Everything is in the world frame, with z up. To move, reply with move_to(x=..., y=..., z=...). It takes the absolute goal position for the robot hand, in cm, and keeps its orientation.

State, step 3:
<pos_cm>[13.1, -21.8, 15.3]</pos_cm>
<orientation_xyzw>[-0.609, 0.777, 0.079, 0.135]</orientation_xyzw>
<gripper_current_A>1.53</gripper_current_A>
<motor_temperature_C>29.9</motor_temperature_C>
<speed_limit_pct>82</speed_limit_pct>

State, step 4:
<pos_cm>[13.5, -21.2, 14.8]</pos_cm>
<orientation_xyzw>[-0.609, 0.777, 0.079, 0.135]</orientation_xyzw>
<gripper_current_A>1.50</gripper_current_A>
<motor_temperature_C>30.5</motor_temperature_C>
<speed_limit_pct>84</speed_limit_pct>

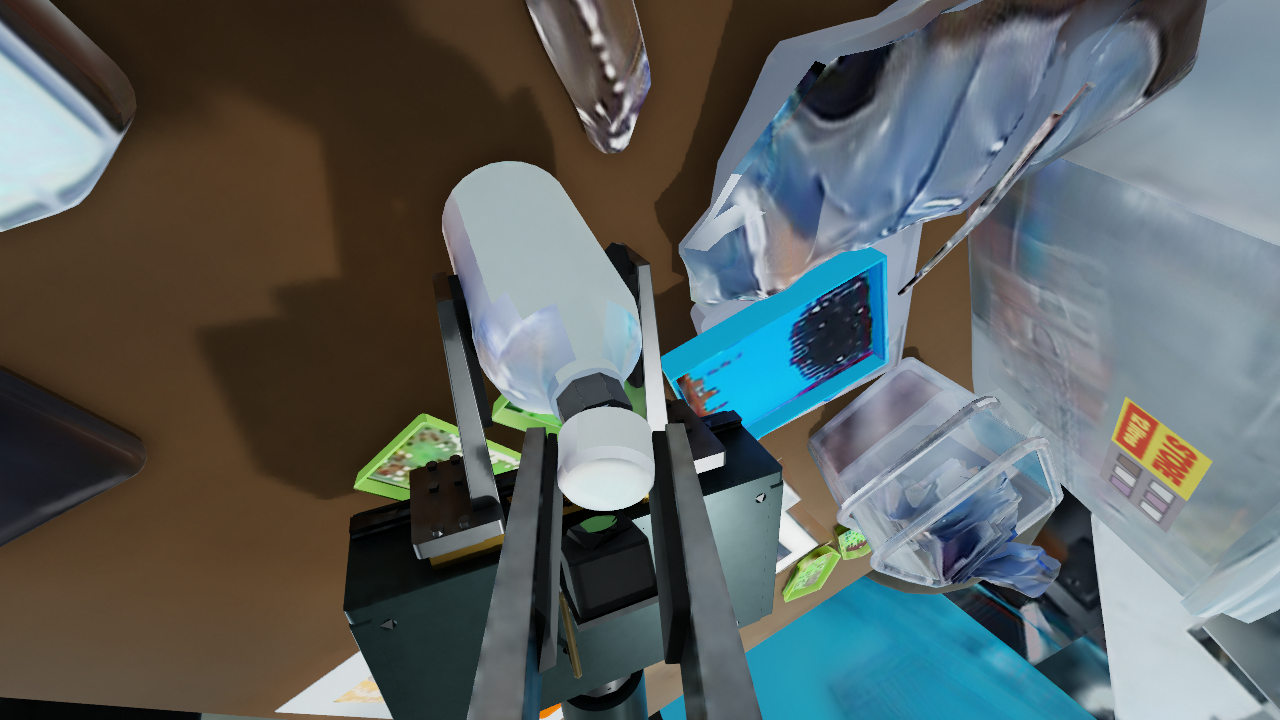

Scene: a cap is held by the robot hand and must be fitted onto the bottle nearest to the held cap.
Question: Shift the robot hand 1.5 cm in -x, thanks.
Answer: move_to(x=12.0, y=-21.2, z=14.8)

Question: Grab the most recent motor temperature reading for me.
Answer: 30.5 C

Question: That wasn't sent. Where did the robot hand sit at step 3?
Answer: [13.1, -21.8, 15.3]

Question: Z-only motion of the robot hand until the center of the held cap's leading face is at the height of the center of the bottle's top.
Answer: move_to(x=13.5, y=-21.2, z=14.5)
